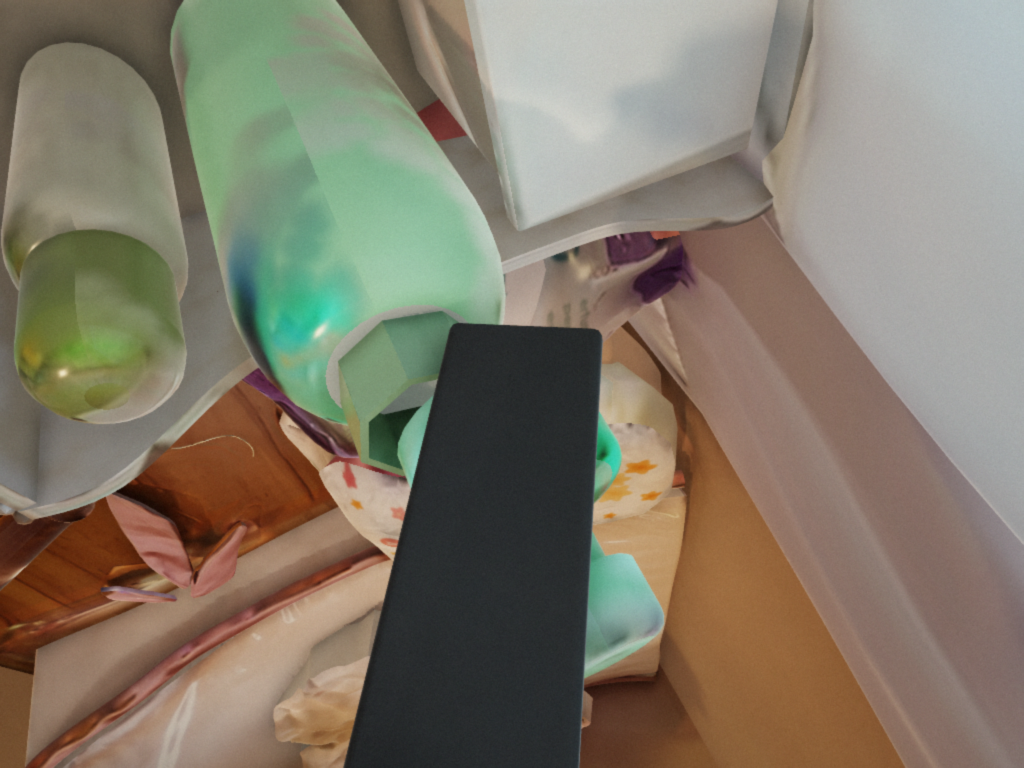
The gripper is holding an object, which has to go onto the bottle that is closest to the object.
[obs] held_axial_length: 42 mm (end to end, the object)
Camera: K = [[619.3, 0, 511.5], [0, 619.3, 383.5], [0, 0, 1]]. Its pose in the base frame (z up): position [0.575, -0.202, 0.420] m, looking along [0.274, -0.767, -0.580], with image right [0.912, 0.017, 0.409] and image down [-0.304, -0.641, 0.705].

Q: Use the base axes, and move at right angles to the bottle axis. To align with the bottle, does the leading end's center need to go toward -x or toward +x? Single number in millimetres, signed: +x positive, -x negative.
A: -9
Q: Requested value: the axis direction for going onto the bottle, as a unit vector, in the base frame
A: [0.00, 0.00, -1.00]
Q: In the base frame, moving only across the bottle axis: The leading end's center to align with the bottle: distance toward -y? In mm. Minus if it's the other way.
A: 1
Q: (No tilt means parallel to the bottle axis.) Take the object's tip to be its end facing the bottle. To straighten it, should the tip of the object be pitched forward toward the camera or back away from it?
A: The tip should be pitched back away from the camera.
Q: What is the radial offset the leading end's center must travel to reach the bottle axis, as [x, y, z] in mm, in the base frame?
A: [-8.7, -1.3, 0.0]
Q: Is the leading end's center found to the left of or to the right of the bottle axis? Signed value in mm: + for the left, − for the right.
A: -9
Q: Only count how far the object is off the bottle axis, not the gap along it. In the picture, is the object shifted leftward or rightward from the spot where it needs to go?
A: It's shifted rightward.
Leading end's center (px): [490, 420]
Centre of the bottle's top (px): [435, 425]
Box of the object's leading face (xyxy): [396, 355, 576, 476]
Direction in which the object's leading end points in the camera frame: [-0.41, -0.75, 0.51]
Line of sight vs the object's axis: 61 degrees
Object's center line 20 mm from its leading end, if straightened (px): [540, 516]
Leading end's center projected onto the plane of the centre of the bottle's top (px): [481, 404]
